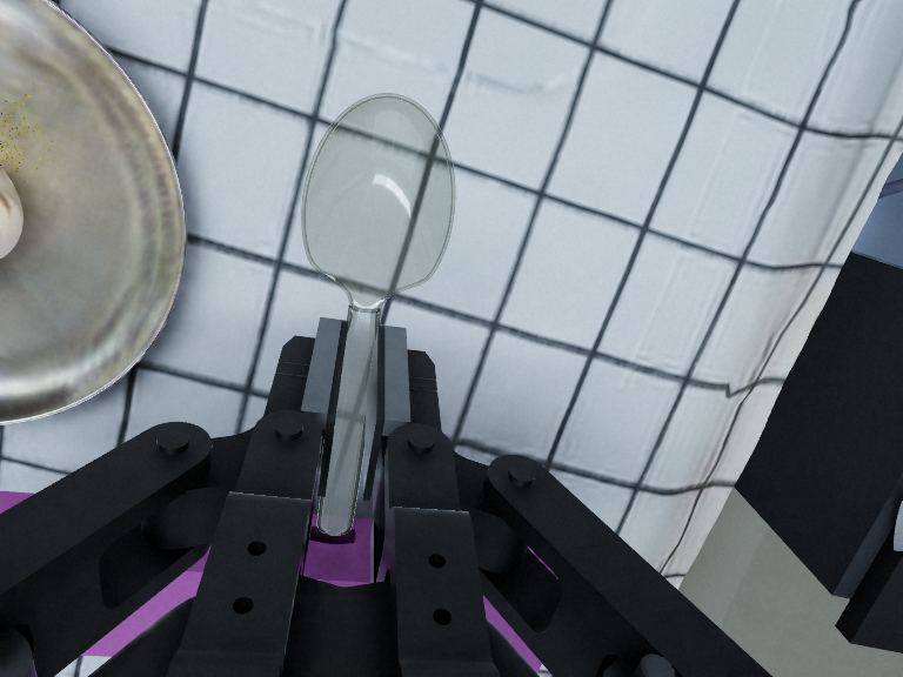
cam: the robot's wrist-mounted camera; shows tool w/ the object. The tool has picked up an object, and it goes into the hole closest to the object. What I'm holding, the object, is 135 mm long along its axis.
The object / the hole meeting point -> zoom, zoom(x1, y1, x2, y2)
zoom(250, 450, 400, 600)
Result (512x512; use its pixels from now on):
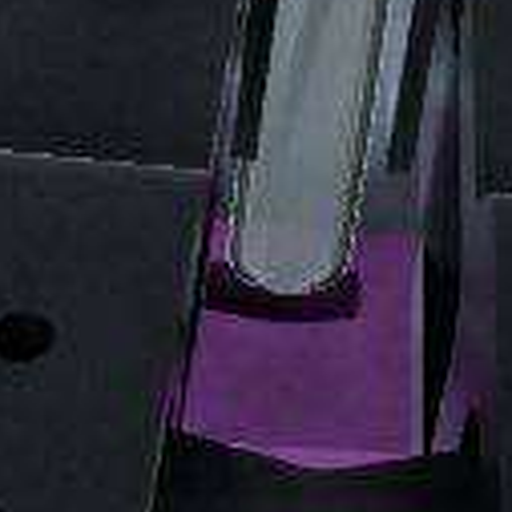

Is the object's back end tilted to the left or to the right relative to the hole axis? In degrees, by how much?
0°

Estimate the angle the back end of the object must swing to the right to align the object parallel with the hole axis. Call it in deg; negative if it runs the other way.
0

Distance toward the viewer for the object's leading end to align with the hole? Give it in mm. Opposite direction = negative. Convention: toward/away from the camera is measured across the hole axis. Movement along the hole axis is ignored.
-2.2

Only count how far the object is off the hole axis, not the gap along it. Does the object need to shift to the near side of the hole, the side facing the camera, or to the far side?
far

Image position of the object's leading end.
(284, 290)

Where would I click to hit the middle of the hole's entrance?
(280, 293)

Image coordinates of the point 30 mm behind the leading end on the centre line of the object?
(314, 64)

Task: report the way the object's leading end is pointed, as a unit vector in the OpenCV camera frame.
[-0.18, 0.78, 0.60]

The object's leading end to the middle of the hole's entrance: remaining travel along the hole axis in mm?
3.4 mm

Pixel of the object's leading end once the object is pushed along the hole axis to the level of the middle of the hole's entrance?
(281, 314)

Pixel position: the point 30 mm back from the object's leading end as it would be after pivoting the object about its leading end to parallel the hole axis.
(316, 60)

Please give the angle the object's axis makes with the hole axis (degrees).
1°

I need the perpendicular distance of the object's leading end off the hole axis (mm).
2.2 mm
